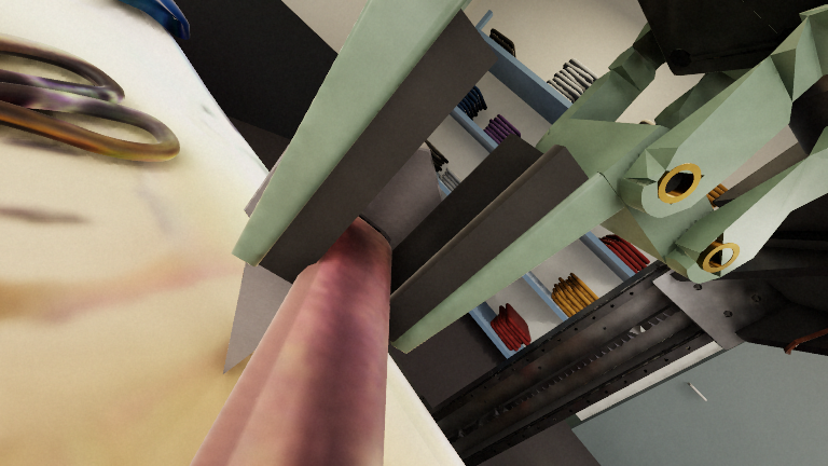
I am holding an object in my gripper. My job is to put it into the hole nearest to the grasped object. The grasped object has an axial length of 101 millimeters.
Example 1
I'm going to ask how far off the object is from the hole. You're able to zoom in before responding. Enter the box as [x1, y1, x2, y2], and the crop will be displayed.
[190, 66, 590, 466]
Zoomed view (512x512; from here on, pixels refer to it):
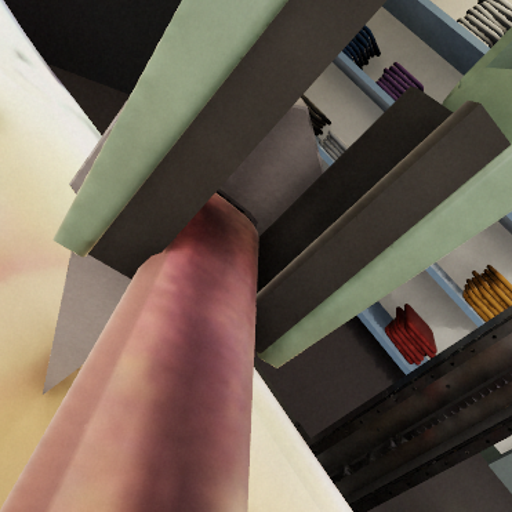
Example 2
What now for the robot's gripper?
Shift the object 1 mm to the left and 2 mm away from the viewer. Then guide it straight in.
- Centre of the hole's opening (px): x=212, y=210
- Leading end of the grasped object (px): x=218, y=211
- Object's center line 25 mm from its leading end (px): x=199, y=283
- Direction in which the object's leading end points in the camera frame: [-0.06, -0.46, 0.88]
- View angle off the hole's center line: 28°
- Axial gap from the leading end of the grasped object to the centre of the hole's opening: 4 mm
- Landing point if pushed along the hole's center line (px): x=220, y=204
